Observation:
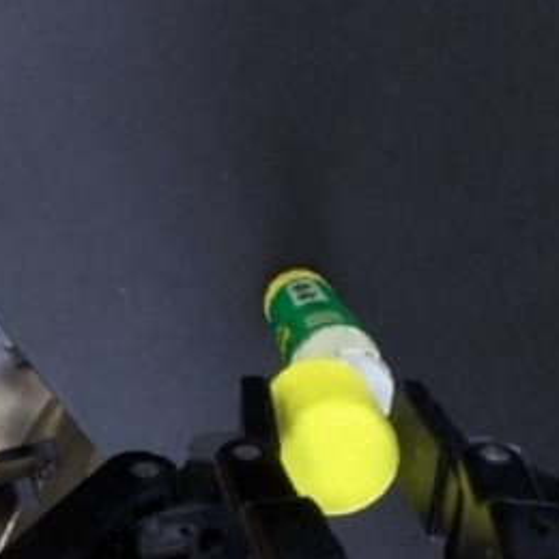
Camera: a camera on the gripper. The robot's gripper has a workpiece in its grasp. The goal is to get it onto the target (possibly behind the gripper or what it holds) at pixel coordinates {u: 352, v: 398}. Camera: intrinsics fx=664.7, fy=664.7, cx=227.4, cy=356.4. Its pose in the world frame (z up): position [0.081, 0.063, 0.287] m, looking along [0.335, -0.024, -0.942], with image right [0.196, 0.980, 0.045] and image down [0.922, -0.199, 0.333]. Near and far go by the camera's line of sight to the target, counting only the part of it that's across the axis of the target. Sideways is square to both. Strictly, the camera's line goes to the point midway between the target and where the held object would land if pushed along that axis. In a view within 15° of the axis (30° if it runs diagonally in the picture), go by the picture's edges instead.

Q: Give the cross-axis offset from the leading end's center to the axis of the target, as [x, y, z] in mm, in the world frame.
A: [3.3, 11.6, 0.0]
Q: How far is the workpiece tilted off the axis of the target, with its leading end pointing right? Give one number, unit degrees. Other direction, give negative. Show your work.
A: Leading end at (317, 410)
20 mm back along its center line: (330, 444)
If it were straight, that would be at (331, 443)
The difference has a component of 1.8 px left
At about 4.05 px/mm, that's 1.8 / 4.05 = 0.4 mm
Its tail end leans asin(0.4 / 20) = 1° that way, so its leading end points right
So: +1
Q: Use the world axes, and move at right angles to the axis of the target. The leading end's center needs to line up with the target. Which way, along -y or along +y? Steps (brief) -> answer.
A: Move right ≈ 10.3 mm, along [-0.27, 0.96, 0.00]
Move to the far side ≈ 6.3 mm, along [0.96, 0.27, 0.00]
y: 10.3 × 0.96 + 6.3 × 0.27 = 11.6 mm
So: +y
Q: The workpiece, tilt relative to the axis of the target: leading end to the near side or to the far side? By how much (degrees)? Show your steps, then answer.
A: If it were straight, the workpiece would be seen about 26° from end-on
It's seen about 26° from end-on
Its tail end leans 26 - 26 = 0°
So: 0 degrees
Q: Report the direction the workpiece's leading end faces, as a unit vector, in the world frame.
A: [-0.01, 0.02, -1.00]
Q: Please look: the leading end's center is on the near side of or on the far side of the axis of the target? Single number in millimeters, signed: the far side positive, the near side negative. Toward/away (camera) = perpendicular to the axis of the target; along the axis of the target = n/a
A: -6.3
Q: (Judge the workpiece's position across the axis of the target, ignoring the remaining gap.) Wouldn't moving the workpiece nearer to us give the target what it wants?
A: No
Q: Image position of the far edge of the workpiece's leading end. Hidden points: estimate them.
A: (340, 454)
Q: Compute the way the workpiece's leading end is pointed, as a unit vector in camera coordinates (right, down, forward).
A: [-0.03, -0.34, 0.94]
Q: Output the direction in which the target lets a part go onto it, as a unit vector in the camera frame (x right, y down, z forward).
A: [-0.04, -0.33, 0.94]
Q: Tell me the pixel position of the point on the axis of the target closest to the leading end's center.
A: (360, 412)
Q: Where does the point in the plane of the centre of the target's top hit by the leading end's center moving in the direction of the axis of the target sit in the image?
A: (311, 396)
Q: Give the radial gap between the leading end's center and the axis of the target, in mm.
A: 12.1
